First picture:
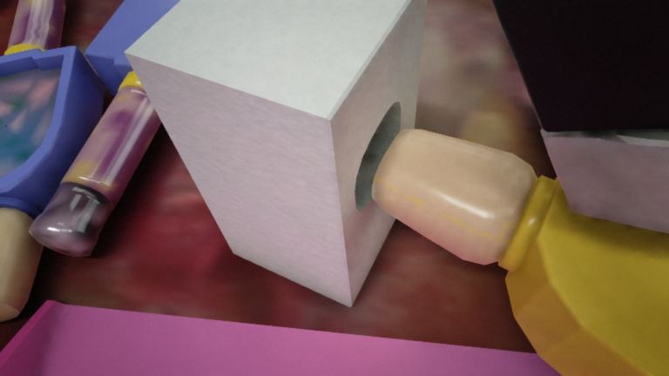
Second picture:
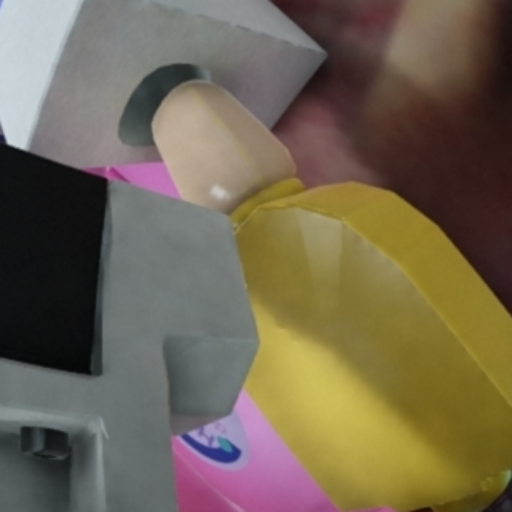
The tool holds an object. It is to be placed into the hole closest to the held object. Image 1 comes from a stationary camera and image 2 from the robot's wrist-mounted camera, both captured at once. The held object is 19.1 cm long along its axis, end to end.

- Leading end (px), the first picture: (385, 163)
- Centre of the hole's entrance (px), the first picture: (379, 157)
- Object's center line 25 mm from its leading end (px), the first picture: (476, 202)
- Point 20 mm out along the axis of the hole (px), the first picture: (455, 183)
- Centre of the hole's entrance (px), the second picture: (164, 107)
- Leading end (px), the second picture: (181, 104)
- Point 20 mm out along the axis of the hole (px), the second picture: (203, 161)
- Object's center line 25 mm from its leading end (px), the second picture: (232, 175)
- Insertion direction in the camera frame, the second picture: [-0.59, -0.74, 0.31]
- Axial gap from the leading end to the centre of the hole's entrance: 0.8 mm
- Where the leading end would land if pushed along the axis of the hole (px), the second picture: (180, 102)
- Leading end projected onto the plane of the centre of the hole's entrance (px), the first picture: (382, 161)
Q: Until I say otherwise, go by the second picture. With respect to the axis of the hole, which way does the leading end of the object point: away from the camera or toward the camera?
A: Toward
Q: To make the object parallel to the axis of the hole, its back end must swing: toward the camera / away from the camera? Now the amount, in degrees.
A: Toward, 4°
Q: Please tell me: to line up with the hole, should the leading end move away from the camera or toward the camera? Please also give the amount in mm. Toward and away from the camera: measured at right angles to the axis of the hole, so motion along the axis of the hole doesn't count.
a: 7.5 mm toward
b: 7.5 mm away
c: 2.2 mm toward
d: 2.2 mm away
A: c
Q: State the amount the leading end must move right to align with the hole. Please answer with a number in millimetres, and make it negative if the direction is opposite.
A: -4.0
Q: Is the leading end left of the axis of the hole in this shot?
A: No
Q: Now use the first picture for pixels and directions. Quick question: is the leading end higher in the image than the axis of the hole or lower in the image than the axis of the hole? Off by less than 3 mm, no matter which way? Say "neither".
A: neither
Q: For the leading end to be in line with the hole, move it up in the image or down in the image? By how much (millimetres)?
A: Up, 0.9 mm
